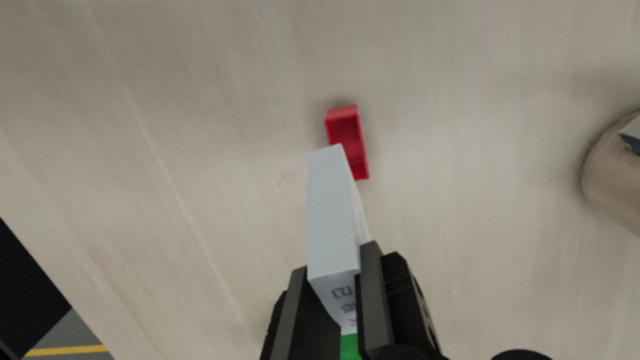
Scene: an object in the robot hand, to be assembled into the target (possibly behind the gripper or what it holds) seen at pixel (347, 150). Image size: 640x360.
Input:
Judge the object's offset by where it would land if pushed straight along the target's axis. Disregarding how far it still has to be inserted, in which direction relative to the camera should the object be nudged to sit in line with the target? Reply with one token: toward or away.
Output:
toward

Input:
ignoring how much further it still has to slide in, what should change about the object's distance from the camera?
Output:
make it closer

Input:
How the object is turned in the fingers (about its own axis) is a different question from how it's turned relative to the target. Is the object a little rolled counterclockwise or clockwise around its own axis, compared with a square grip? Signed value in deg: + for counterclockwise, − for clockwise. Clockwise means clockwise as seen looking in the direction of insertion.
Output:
-9.3

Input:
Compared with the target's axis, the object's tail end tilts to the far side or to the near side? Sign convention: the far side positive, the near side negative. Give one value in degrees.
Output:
11.3

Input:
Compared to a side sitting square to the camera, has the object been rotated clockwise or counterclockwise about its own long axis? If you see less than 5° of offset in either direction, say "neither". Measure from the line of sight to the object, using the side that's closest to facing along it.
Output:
Counterclockwise

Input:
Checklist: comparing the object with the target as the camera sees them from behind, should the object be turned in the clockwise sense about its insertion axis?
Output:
Yes

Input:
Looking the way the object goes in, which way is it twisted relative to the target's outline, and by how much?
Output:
Counterclockwise, 5.7°
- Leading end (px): [336, 178]
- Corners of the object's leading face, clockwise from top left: [307, 152], [341, 142], [361, 201], [331, 208]
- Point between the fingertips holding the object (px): [346, 291]
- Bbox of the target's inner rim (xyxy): [325, 115, 367, 182]
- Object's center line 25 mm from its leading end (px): [340, 217]
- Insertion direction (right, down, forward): [0.10, -0.44, 0.89]
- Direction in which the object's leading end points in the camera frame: [-0.02, -0.61, 0.79]
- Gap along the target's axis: 27.7 mm
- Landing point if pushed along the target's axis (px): [338, 156]
